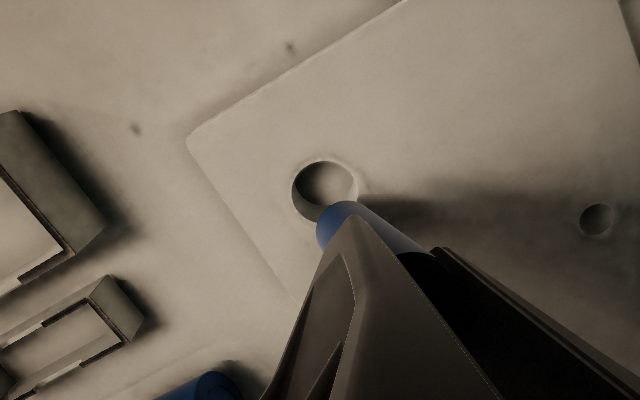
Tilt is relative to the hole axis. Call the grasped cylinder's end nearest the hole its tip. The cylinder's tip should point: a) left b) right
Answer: b

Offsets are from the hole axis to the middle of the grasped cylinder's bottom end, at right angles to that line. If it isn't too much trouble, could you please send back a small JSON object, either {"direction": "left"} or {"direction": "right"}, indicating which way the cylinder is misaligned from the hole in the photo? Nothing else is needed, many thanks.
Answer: {"direction": "right"}

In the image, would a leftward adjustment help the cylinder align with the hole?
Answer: Yes

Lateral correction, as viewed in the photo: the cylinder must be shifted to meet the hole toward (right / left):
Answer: Left

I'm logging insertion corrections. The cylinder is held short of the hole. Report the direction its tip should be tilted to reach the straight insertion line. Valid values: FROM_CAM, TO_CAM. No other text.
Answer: TO_CAM

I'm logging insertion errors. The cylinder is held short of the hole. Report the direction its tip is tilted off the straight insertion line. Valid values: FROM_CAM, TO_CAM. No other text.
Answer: FROM_CAM

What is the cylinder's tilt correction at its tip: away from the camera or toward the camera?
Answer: The tip needs 10° toward the camera.

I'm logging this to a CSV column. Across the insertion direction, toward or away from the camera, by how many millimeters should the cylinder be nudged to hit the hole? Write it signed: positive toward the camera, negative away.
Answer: 8.1
